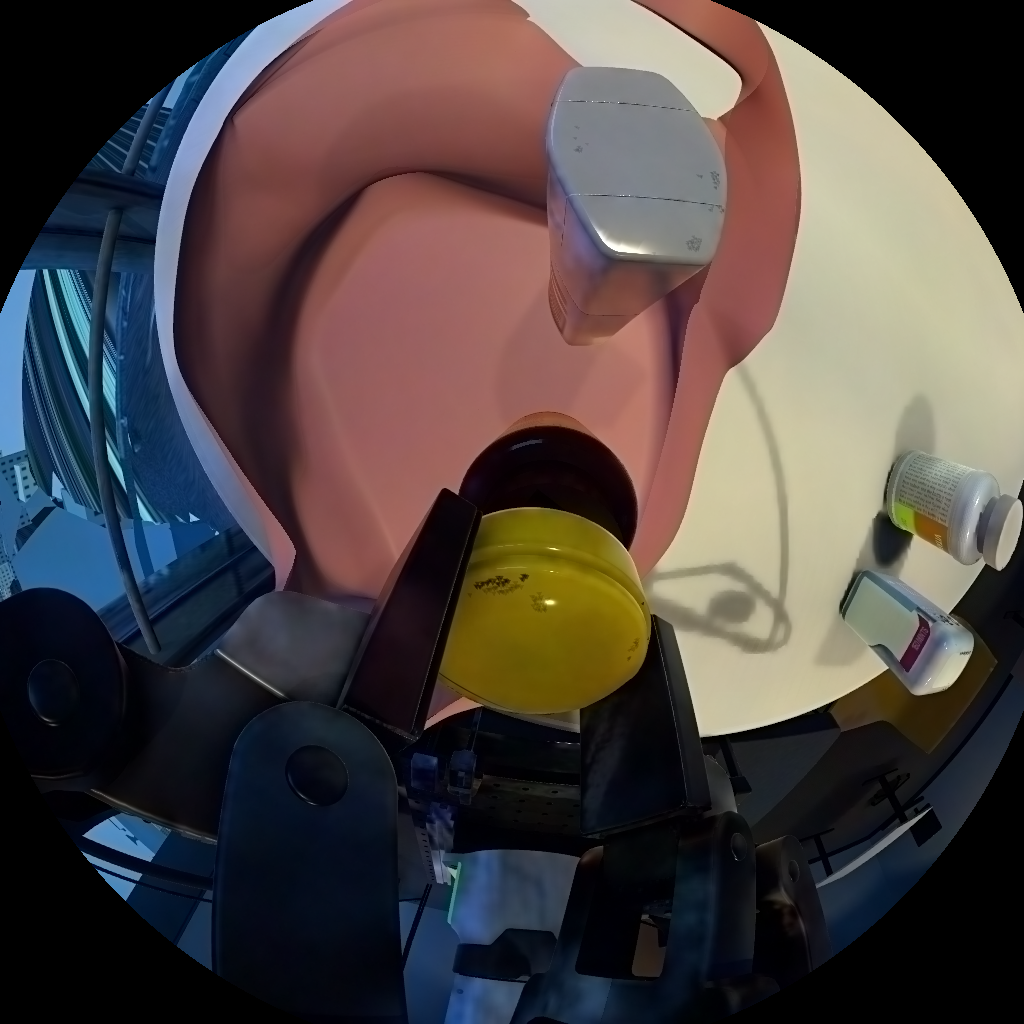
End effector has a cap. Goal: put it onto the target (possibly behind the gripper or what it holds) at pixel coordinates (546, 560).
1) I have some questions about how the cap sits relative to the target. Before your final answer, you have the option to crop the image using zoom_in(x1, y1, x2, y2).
zoom_in(360, 420, 680, 740)
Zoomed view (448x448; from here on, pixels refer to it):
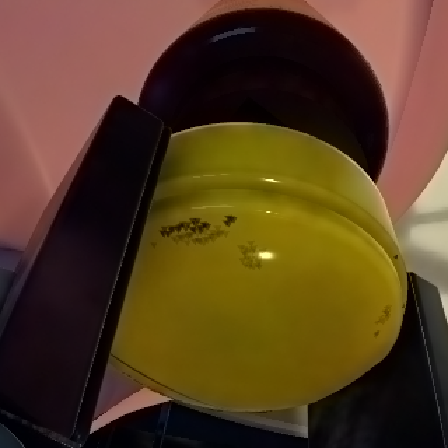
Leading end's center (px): (243, 250)
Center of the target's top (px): (261, 197)
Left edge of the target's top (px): (150, 191)
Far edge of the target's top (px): (255, 288)
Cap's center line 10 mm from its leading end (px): (238, 305)
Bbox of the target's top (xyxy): [150, 88, 371, 287]
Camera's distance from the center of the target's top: 7.6 cm
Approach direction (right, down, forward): [0.09, -0.31, 0.95]
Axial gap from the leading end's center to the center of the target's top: 6.2 mm
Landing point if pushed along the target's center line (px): (245, 228)
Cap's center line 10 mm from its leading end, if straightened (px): (240, 292)

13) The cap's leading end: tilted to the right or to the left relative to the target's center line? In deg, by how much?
0.4° right

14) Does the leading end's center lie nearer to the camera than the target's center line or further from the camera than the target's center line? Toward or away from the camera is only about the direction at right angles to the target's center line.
Further

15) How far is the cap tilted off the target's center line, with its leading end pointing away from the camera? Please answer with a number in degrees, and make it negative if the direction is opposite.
-12.6

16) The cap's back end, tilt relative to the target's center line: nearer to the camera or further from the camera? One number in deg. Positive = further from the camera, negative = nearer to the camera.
12.6
